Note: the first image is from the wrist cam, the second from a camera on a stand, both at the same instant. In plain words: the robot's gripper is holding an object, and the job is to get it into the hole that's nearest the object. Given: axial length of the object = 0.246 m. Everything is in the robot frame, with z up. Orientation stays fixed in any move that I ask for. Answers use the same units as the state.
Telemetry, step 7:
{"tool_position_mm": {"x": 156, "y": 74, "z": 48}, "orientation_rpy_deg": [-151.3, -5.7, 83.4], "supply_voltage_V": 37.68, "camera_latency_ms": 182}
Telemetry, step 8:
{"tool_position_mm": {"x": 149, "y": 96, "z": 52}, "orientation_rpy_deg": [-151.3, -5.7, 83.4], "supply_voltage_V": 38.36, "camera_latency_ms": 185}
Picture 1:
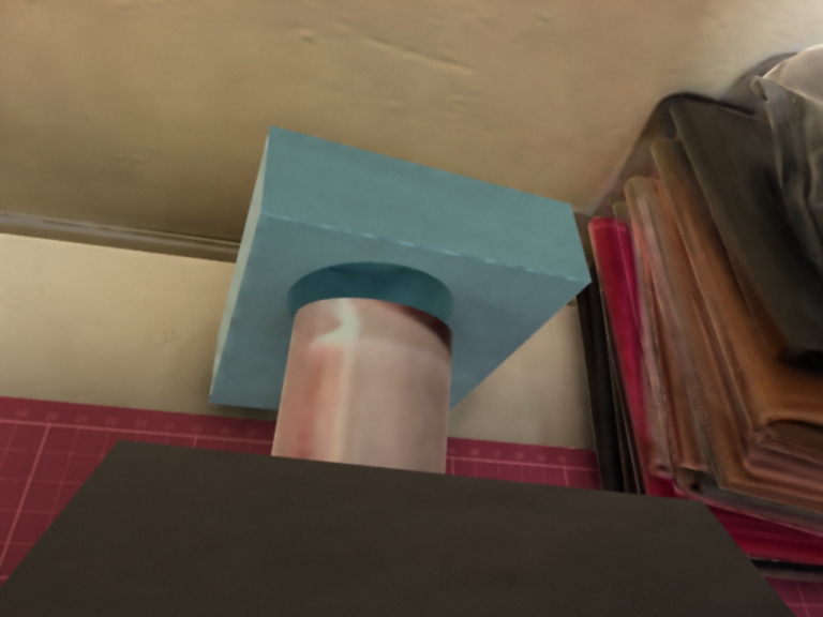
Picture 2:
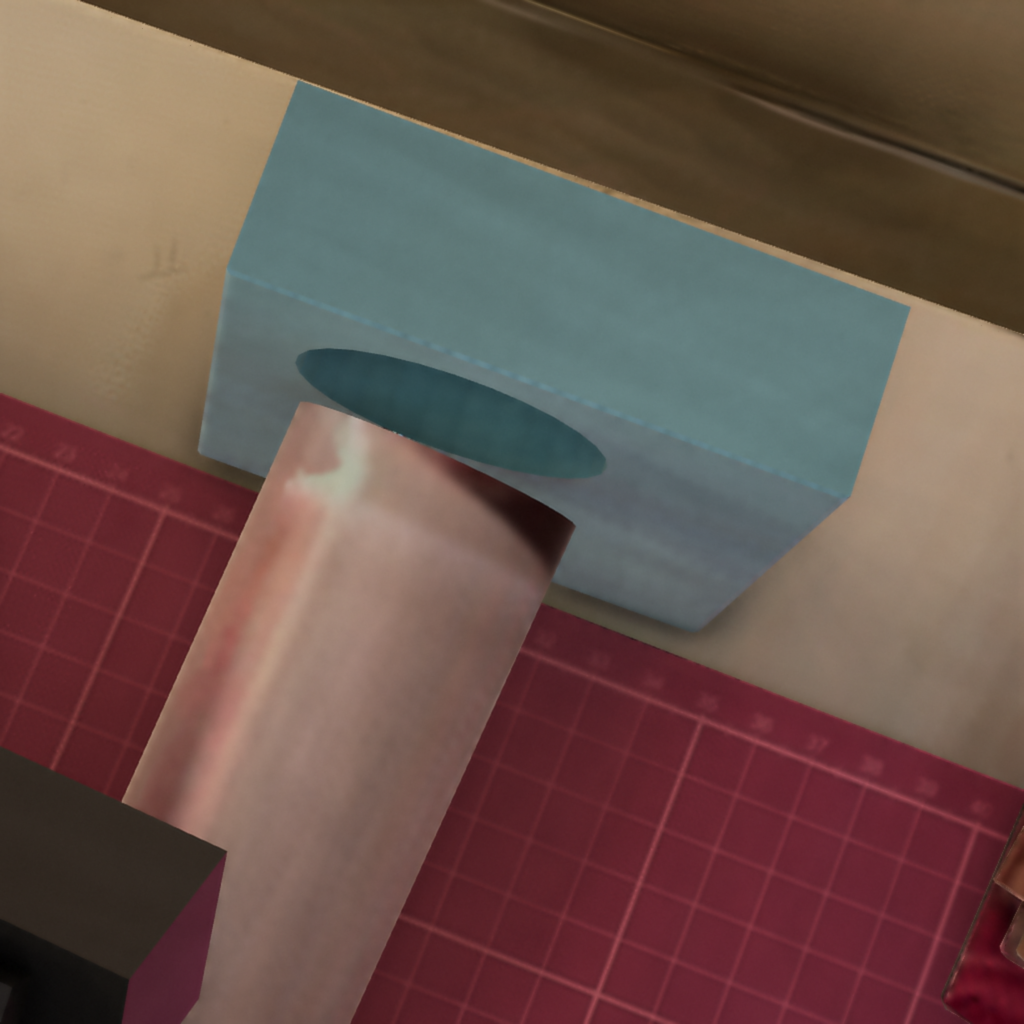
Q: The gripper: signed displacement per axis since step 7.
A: {"x": -7, "y": 22, "z": 4}

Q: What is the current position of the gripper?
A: {"x": 149, "y": 96, "z": 52}

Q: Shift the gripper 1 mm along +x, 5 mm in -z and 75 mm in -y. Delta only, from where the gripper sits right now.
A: {"x": 1, "y": -75, "z": -5}
